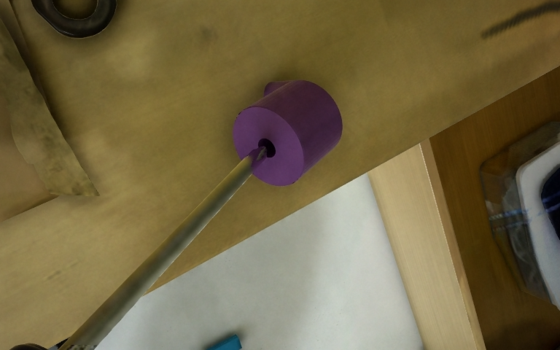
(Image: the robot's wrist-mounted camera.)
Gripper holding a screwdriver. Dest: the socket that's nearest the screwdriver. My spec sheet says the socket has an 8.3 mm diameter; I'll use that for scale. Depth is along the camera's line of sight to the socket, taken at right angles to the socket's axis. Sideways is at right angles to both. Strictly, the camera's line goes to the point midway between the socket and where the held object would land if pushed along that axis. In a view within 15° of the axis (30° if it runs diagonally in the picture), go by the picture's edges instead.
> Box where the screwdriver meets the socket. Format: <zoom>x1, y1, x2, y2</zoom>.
<zoom>220, 90, 320, 190</zoom>
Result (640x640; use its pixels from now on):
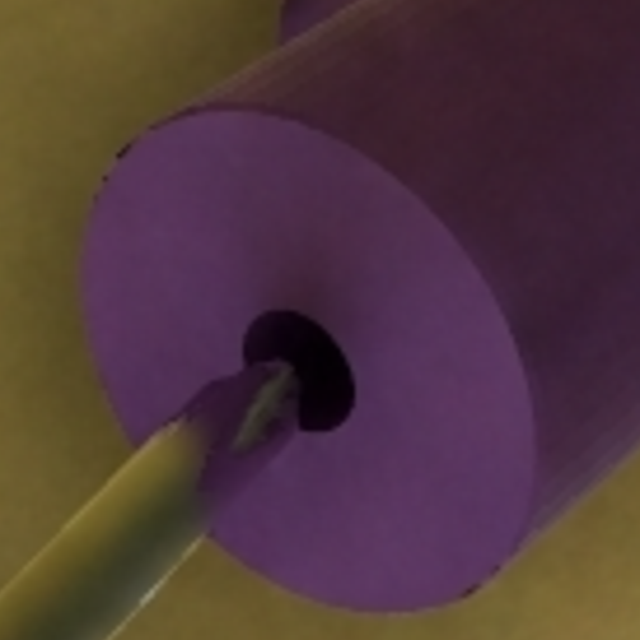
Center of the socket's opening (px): (298, 371)
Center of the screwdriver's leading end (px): (283, 376)
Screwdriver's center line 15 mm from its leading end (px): (165, 501)
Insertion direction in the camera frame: [0.57, -0.47, 0.68]
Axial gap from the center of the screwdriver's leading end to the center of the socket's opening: 1.5 mm
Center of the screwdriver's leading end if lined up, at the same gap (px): (283, 382)
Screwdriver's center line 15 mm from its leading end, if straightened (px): (126, 489)
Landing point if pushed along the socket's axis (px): (297, 365)

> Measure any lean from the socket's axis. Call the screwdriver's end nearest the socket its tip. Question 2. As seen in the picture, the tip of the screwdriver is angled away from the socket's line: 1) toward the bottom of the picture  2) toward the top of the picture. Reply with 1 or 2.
2

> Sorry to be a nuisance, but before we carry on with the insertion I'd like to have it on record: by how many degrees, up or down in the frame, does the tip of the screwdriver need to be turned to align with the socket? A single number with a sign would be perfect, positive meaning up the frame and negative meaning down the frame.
-7°

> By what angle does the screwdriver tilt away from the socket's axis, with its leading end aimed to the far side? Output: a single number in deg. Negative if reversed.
7

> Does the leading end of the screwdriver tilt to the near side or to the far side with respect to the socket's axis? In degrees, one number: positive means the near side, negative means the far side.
-7
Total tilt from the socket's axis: 10°
